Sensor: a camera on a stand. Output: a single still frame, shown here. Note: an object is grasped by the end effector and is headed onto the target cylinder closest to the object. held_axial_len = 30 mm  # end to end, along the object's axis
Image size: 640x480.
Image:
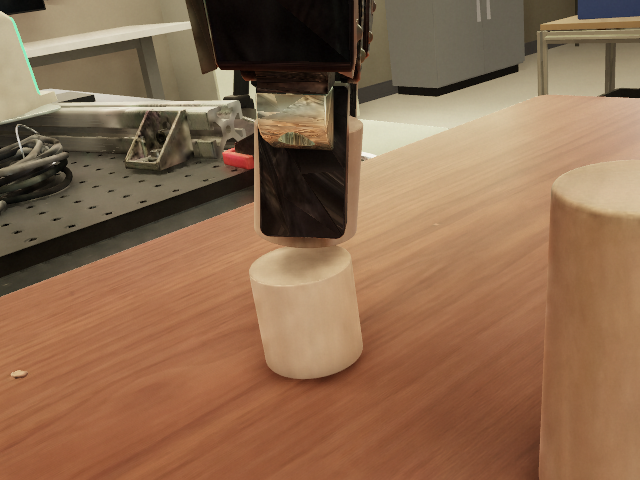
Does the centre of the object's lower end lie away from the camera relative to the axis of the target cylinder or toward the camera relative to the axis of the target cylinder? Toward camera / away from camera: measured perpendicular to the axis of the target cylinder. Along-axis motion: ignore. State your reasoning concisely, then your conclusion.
Lower end at [305, 227], target cylinder at [299, 262]
Gap along the axis ≈ 9.0 mm
Pushed straight on, it lands at [310, 257]
Its miss has a component of 3.2 px away from the camera
Scale that way ≈ 1.38 px/mm
Offset = 3.2 / 1.38 = 2.3 mm
So: Away

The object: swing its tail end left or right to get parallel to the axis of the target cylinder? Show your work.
Lower end at [305, 227]
10 mm back along its center line: [306, 193]
If it were straight, that would be at [300, 193]
The difference has a component of 5.9 px right
At about 3.67 px/mm, that's 5.9 / 3.67 = 1.6 mm
Its tail end leans asin(1.6 / 10) = 9° that way, so its lower end points left
So: Left

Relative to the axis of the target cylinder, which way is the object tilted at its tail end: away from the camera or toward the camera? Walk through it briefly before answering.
Lower end at [305, 227]
10 mm back along its center line: [306, 193]
If it were straight, that would be at [300, 193]
The difference has a component of 0.4 px toward the camera
At about 1.09 px/mm, that's 0.4 / 1.09 = 0.4 mm
Its tail end leans asin(0.4 / 10) = 2° that way, so its lower end points away from the camera
So: Toward
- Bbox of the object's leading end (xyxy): [254, 209, 356, 248]
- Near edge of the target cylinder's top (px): [302, 283]
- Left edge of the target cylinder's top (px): [248, 270]
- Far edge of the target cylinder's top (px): [297, 243]
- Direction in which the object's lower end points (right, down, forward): [-0.03, 0.92, 0.39]
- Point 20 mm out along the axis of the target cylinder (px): [289, 194]
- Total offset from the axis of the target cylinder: 3.9 mm
